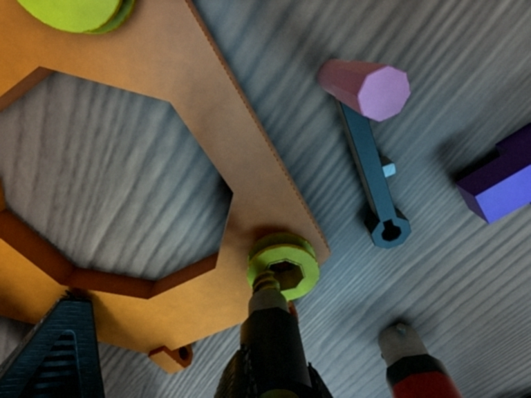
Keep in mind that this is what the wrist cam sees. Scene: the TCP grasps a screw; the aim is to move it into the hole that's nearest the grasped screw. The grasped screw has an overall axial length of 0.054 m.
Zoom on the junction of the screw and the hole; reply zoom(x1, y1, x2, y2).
zoom(170, 228, 340, 398)
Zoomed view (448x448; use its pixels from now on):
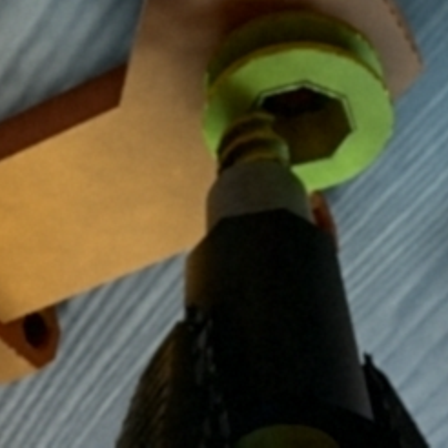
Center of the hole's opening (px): (298, 127)
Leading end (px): (250, 136)
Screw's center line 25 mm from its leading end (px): (261, 250)
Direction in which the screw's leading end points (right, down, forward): [-0.06, -0.38, 0.92]
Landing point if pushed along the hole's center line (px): (250, 126)
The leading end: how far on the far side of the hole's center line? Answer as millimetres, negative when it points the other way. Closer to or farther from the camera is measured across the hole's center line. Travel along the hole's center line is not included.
-0.9
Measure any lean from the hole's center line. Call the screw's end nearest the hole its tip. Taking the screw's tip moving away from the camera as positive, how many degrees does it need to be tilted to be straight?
-6°
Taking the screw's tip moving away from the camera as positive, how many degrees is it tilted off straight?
6°
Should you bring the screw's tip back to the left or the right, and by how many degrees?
The right, 3°
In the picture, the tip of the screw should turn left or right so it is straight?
right
